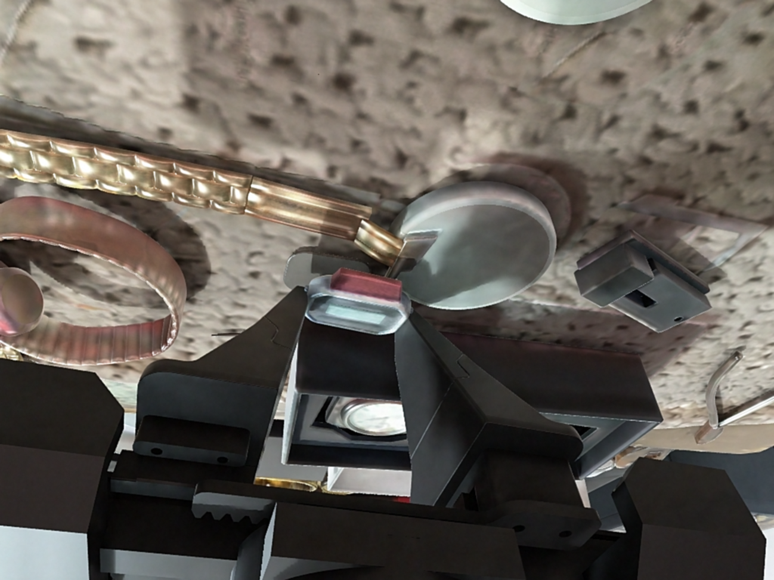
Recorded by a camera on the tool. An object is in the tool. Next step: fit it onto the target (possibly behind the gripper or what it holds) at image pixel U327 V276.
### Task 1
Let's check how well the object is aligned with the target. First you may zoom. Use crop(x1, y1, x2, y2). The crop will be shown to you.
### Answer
crop(220, 160, 510, 450)
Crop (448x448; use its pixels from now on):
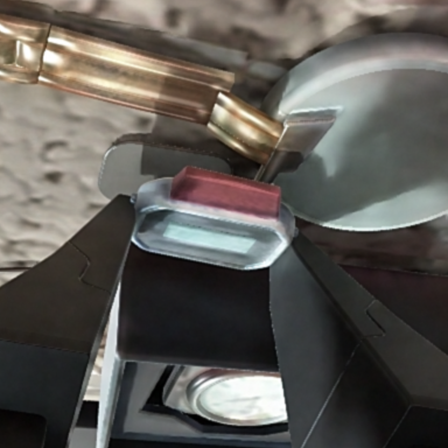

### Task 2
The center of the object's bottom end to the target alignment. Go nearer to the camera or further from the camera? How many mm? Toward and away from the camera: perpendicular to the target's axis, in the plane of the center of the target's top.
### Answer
further, 1.9 mm

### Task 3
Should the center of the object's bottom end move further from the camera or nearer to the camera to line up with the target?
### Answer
further

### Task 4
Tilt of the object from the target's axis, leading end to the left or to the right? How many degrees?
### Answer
right, 7.2 degrees

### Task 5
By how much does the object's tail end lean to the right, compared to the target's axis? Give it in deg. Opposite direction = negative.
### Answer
-7.2

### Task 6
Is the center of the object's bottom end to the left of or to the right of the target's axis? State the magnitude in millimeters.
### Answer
right, 10.7 mm

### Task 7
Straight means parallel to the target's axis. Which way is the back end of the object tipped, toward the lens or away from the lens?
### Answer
Away from the lens

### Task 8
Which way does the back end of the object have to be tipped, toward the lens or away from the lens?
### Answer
Toward the lens

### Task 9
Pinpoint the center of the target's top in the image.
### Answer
(165, 180)

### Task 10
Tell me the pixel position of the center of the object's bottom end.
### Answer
(212, 210)

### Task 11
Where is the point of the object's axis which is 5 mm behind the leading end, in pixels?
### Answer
(209, 230)

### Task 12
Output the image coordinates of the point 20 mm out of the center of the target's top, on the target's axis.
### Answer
(163, 251)

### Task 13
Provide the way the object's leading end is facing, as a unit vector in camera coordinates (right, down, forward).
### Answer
[0.09, -0.89, 0.44]

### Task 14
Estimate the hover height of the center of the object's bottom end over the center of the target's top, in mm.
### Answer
10.2 mm

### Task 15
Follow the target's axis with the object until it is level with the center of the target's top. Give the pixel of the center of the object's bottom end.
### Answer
(211, 175)

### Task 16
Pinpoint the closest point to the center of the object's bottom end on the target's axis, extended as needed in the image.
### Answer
(164, 215)
